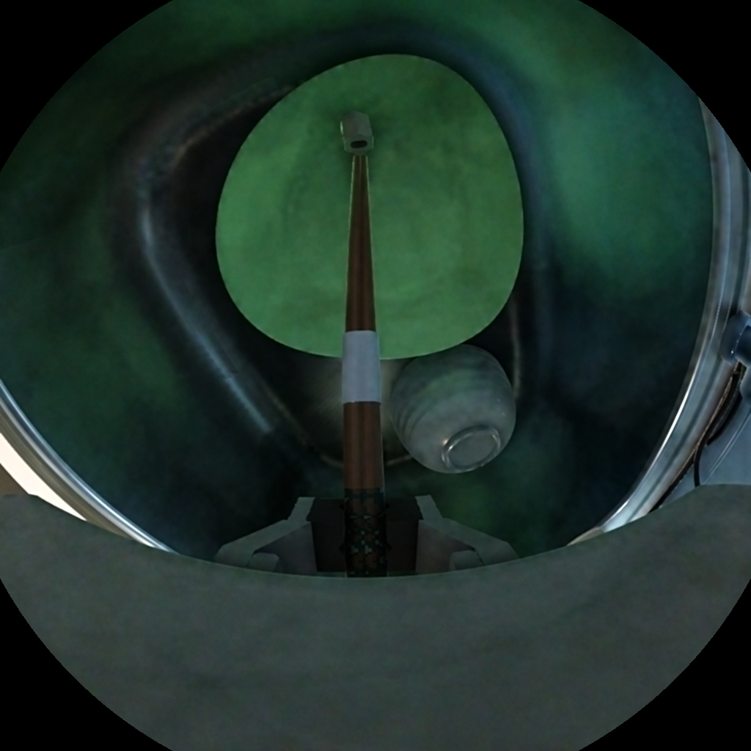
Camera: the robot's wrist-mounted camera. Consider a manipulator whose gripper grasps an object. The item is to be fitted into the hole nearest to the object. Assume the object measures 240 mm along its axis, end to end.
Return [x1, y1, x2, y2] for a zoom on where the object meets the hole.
[320, 120, 420, 220]
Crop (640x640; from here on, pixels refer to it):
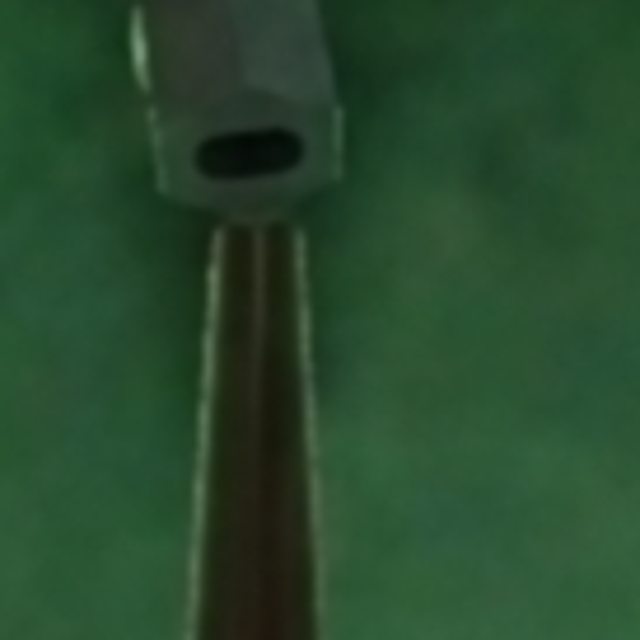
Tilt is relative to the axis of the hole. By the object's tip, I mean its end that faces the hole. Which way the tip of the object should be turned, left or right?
It should be turned to the left.
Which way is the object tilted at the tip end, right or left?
Right
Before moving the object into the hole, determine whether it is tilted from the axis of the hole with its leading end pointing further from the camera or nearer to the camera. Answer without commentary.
Further
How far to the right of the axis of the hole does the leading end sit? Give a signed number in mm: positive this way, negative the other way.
-0.5
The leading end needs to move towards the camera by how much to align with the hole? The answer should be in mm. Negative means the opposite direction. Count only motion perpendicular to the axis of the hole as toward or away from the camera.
3.7
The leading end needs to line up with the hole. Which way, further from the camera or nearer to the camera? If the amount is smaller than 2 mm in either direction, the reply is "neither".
Nearer
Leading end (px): [258, 237]
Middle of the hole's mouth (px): [249, 154]
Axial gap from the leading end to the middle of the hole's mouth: 7.8 mm
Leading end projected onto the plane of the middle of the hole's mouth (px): [248, 181]
